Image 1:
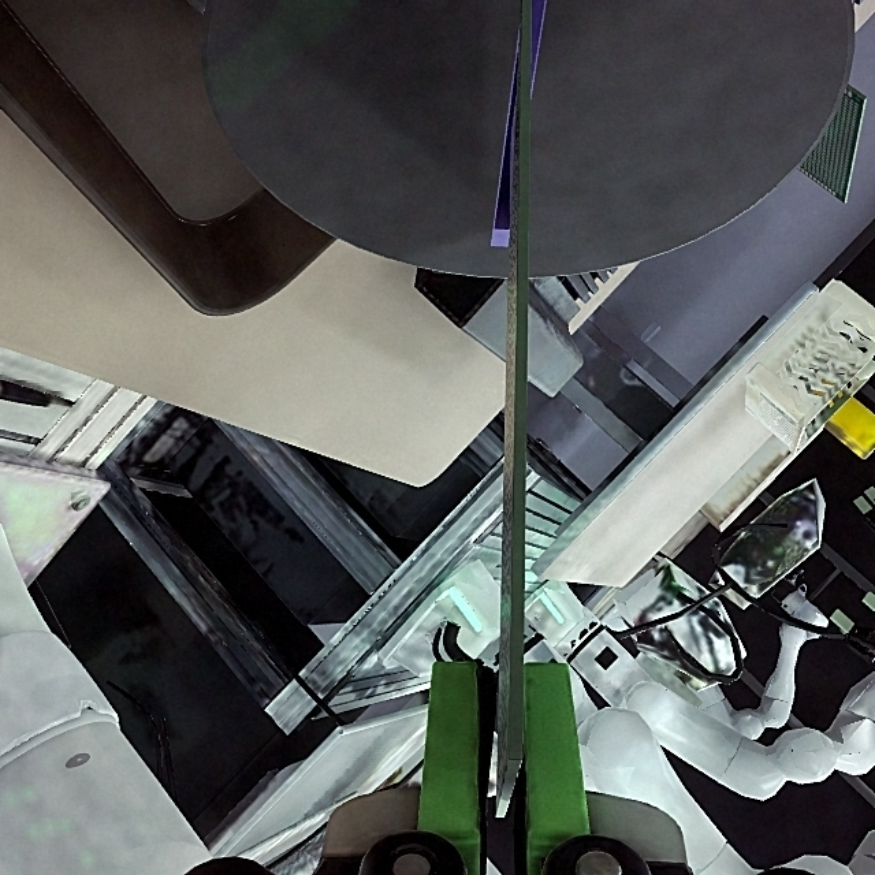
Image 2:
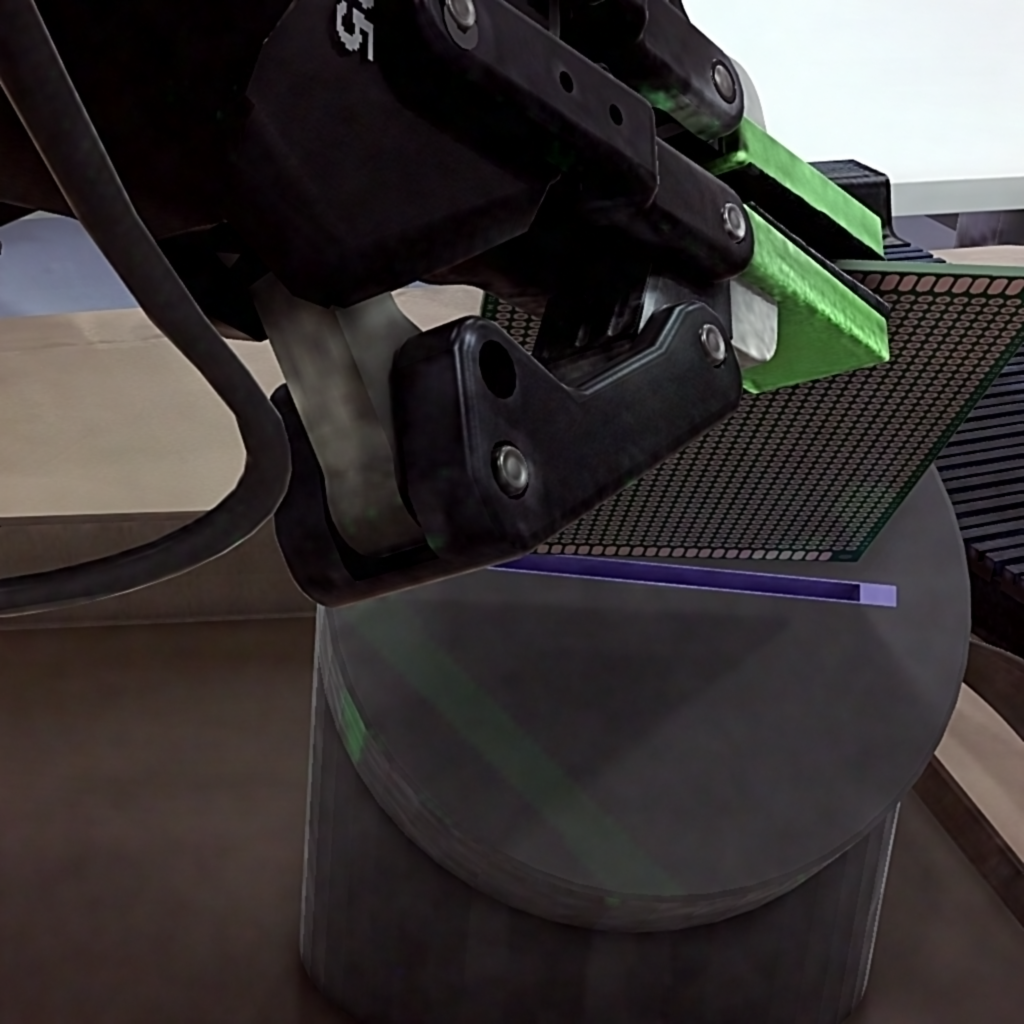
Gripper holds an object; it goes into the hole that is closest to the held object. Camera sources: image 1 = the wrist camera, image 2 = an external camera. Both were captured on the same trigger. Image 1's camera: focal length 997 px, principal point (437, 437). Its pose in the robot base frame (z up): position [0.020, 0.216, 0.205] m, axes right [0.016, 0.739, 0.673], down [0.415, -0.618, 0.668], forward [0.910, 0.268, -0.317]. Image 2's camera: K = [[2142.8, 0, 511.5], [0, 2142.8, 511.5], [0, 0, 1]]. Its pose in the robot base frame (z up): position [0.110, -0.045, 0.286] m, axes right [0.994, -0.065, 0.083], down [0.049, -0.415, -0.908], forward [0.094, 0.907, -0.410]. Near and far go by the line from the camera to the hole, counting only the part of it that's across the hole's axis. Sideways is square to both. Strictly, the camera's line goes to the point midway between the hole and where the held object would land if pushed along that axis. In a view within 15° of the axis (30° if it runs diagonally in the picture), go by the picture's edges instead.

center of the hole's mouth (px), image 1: (518, 110)
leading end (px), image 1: (517, 146)
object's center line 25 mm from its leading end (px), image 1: (515, 252)
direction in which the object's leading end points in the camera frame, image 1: [0.05, -0.91, 0.42]
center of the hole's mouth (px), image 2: (653, 573)
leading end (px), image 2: (648, 553)
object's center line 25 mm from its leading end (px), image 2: (670, 507)
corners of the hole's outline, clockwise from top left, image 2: (442, 544), (860, 584), (860, 601), (441, 562)
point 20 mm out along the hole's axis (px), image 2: (673, 538)
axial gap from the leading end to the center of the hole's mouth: 11.7 mm
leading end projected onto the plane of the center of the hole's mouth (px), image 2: (637, 573)
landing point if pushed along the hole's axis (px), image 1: (518, 99)
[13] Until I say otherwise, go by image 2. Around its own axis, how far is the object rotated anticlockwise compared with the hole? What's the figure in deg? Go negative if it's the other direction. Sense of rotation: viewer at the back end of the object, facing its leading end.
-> 3.6
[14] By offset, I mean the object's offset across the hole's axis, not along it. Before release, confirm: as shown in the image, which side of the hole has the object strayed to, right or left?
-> Left
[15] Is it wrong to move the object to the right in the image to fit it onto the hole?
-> No
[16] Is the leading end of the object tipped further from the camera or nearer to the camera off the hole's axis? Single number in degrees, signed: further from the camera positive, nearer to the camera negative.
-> 1.0
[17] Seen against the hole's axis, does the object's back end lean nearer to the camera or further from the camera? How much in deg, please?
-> nearer, 1.0 deg
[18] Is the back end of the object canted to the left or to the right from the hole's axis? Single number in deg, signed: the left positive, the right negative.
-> 1.3
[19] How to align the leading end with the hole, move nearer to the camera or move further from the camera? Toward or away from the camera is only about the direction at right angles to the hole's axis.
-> further
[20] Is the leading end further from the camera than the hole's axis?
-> no
